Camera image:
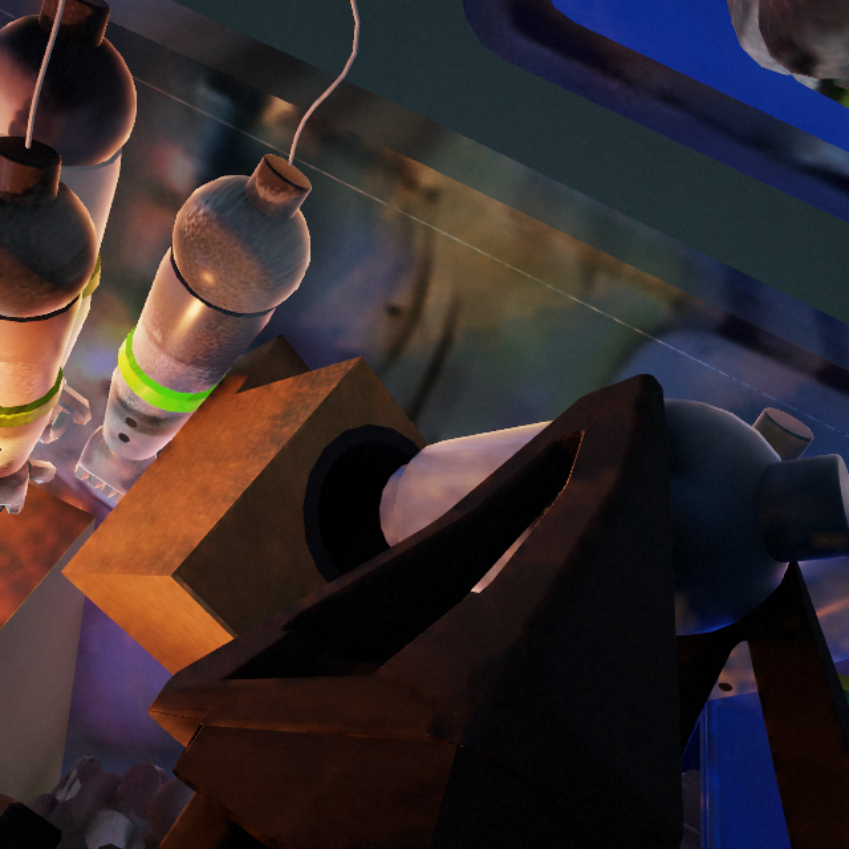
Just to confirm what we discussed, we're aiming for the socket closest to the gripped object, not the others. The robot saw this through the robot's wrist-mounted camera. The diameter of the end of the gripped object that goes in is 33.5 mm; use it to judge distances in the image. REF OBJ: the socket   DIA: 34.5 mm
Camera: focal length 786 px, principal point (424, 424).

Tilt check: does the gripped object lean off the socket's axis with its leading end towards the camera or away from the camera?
away
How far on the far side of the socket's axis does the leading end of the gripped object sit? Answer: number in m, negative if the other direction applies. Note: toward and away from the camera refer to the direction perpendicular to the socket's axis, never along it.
0.000
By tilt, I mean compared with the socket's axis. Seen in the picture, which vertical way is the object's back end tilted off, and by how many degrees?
Down, 3°
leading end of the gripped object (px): (419, 511)
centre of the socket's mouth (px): (378, 513)
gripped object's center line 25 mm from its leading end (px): (501, 512)
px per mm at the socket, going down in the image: 4.3
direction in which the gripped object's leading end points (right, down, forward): [-0.65, 0.07, 0.76]
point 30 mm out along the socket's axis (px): (471, 507)
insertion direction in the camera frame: [-0.68, 0.12, 0.72]
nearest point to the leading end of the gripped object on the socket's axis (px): (420, 511)
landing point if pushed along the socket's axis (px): (377, 514)
